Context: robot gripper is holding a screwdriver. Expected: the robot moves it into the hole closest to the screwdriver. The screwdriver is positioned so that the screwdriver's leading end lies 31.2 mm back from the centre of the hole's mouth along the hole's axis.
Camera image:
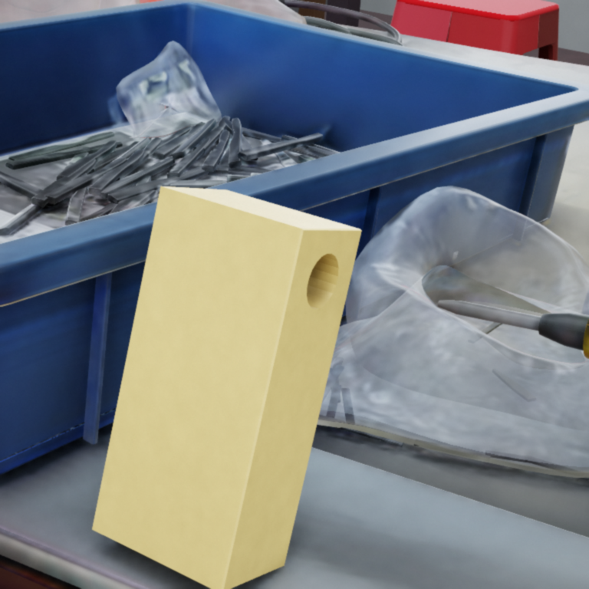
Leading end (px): (439, 303)
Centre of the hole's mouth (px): (322, 281)
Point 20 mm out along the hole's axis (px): (391, 303)
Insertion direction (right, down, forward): [-0.83, -0.28, 0.49]
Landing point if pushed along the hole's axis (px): (330, 269)
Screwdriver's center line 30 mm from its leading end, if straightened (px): (554, 340)
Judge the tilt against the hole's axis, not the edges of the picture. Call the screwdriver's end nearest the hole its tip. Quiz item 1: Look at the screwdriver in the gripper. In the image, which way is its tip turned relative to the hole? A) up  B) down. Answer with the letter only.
B
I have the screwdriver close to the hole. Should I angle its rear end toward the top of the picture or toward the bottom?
Bottom
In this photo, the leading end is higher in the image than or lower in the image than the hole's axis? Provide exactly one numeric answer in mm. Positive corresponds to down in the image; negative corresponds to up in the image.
-3.5
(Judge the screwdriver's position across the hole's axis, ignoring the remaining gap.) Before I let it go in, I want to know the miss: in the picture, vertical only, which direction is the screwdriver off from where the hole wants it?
Up
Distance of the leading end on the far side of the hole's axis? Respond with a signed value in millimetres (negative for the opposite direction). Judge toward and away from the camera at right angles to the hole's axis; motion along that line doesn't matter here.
+2.0
